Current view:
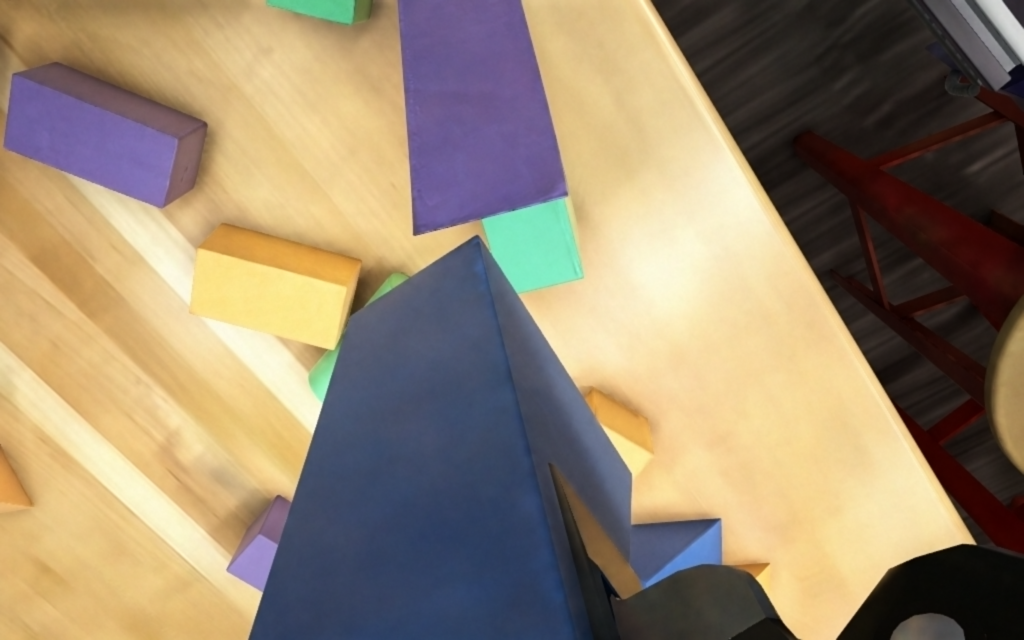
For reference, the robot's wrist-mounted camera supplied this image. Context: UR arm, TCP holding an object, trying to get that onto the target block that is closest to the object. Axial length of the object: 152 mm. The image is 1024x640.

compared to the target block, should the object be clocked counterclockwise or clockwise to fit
clockwise
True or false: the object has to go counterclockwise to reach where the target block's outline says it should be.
False.
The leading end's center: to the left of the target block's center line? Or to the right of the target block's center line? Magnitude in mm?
left, 2.3 mm
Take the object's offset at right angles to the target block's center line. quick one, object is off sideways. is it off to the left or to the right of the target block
to the left
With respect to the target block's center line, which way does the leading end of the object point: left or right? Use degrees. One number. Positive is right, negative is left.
-5
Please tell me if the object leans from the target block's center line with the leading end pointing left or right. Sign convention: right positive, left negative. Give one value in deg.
-5
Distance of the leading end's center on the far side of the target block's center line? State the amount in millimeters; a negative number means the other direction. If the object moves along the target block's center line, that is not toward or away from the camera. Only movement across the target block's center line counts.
4.6
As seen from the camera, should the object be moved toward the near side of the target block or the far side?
near
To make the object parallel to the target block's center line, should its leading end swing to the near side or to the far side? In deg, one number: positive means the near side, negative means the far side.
8
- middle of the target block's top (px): [519, 198]
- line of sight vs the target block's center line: 17°
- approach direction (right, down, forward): [0.03, -0.42, 0.91]
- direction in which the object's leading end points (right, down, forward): [-0.07, -0.30, 0.95]
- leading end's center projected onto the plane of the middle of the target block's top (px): [513, 209]
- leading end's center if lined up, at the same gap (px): [507, 381]
